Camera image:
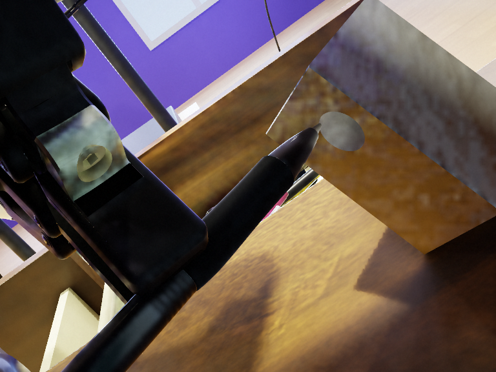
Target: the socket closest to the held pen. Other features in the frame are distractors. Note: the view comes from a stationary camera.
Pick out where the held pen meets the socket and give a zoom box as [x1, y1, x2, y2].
[220, 60, 380, 220]
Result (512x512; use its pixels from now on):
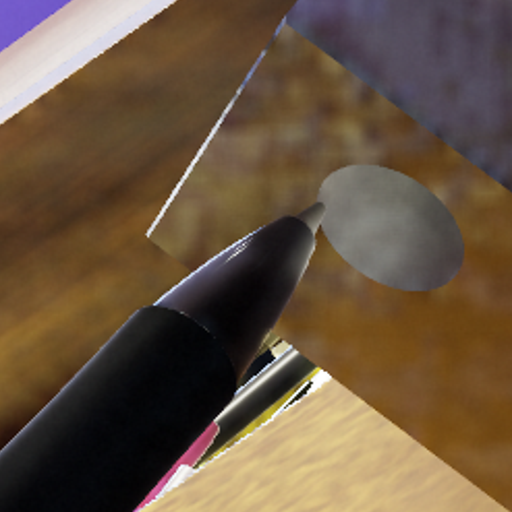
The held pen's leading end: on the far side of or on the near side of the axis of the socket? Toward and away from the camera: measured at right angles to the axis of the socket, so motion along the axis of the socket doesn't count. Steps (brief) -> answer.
Leading end at (322, 205), socket at (388, 229)
Gap along the axis ≈ 0.6 mm
Pushed straight in, it lands at (325, 201)
Its miss has a component of 14.5 px to the far side
Scale that way ≈ 7.34 px/mm
Offset = 14.5 / 7.34 = 2.0 mm
=> Far side
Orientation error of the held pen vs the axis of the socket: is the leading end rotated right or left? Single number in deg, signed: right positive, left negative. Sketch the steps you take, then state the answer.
Leading end at (322, 205)
30 mm back along its center line: (124, 420)
If it were straight, that would be at (149, 434)
The difference has a component of 28.4 px left
At about 12.27 px/mm, that's 28.4 / 12.27 = 2.3 mm
Its rear end leans asin(2.3 / 30) = 4° that way, so its leading end points right
=> +4
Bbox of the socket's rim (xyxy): [316, 164, 464, 290]
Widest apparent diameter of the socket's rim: 162 px
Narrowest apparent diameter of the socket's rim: 106 px
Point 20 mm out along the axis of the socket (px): (280, 380)
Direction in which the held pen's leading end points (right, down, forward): [0.60, -0.64, 0.48]
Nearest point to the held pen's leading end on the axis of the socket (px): (386, 233)
